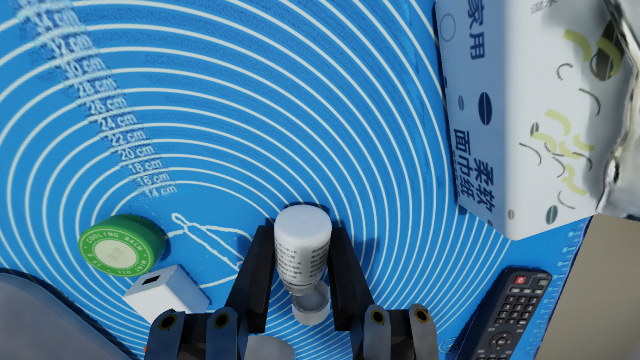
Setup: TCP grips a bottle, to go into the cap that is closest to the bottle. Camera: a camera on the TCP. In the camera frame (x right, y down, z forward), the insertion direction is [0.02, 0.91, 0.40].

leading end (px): [300, 280]
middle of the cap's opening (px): [310, 293]
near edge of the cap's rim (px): [312, 310]
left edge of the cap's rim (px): [293, 296]
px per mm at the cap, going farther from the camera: 1.1
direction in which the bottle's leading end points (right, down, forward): [-0.09, 0.88, 0.46]
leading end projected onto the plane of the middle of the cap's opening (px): [301, 296]
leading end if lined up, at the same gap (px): [309, 277]

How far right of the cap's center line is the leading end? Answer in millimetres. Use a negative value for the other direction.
-7.5

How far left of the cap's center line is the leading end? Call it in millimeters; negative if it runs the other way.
7.5

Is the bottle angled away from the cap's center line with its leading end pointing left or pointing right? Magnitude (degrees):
5° left

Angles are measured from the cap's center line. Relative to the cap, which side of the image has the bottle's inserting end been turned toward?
Left

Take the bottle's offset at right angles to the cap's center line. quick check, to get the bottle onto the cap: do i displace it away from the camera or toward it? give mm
away from the camera, 1.4 mm

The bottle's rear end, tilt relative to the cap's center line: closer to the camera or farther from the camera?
closer

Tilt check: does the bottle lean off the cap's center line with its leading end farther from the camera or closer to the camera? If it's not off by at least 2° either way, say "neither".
farther
